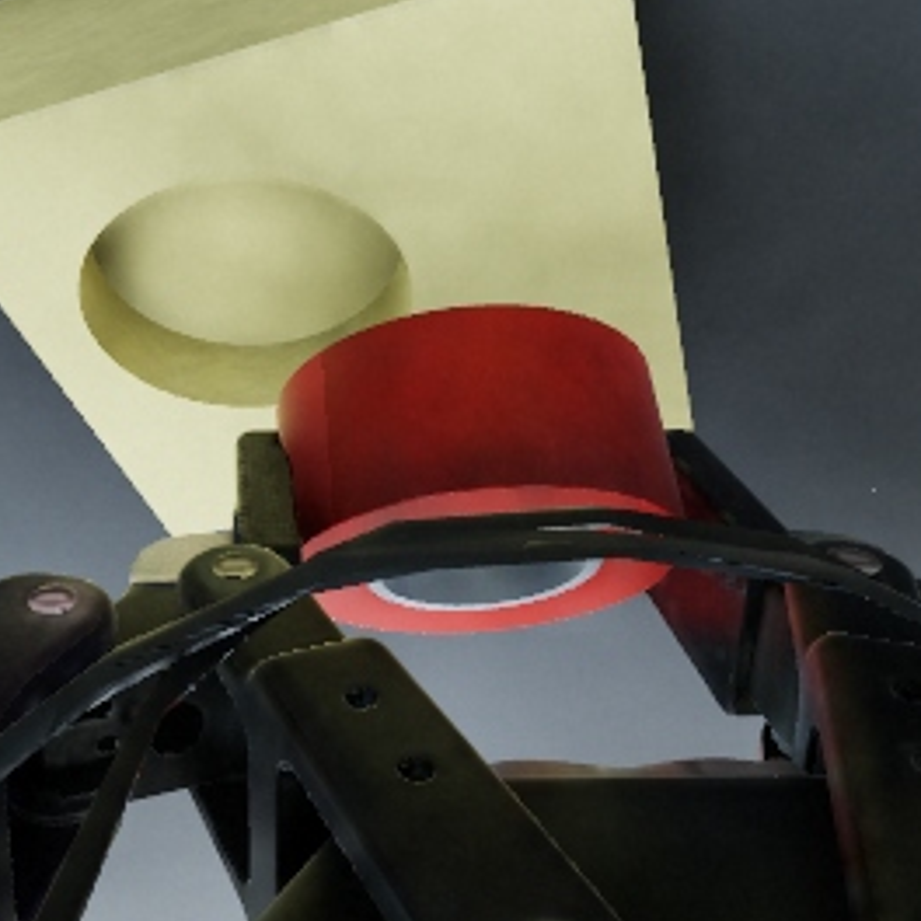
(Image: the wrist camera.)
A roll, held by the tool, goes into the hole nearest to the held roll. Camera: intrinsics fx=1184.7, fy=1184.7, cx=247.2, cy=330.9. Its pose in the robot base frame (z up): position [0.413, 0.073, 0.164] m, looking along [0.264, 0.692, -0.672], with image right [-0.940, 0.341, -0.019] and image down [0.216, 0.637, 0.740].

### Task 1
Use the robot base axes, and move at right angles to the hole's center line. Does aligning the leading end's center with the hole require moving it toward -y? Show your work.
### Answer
Move to the right ≈ -30.9 mm, along [-0.97, 0.25, 0.00]
Move away from the viewer ≈ 3.4 mm, along [0.25, 0.97, 0.00]
y: -30.9 × 0.25 + 3.4 × 0.97 = -4.4 mm
Answer: Yes
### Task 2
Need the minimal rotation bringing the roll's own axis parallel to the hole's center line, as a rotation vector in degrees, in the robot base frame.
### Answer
[10, -1, 0]
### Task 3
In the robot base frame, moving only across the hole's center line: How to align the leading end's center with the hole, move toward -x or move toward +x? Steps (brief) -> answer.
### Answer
Move to the right ≈ -30.9 mm, along [-0.97, 0.25, 0.00]
Move away from the viewer ≈ 3.4 mm, along [0.25, 0.97, 0.00]
x: -30.9 × -0.97 + 3.4 × 0.25 = 30.8 mm
Answer: +x
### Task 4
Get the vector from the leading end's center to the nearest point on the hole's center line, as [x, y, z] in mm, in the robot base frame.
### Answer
[30.8, -4.5, 0.0]
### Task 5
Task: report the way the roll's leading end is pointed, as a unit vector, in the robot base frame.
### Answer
[-0.02, -0.18, -0.98]
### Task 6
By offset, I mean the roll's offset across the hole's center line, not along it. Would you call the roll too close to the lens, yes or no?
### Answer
Yes
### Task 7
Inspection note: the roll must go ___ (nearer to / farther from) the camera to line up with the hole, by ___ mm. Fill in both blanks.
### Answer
Farther from, 3.4 mm
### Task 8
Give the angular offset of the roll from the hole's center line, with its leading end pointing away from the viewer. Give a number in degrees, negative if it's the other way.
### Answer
-10
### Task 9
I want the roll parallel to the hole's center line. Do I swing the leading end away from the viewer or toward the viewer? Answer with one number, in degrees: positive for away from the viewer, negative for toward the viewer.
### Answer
10
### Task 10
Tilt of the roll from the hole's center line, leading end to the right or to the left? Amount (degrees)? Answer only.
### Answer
Left, 2°
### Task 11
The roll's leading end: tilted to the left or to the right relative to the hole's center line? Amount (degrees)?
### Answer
Left, 2°
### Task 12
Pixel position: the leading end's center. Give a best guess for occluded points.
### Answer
[459, 404]
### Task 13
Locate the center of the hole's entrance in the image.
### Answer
[245, 303]
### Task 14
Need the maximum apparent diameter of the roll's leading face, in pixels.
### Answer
376 px
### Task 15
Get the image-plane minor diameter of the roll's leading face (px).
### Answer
174 px
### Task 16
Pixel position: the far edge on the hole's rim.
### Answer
[259, 407]
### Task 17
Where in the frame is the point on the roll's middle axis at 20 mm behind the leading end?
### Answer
[478, 538]
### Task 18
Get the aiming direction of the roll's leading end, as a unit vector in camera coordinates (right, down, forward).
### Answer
[-0.03, -0.85, 0.53]
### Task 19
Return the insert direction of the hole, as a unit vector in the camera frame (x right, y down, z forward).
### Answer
[0.02, -0.74, 0.67]
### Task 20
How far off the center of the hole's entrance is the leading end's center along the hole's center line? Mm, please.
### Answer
24.9 mm
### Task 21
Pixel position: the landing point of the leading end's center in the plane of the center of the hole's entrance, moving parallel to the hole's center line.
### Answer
[442, 277]
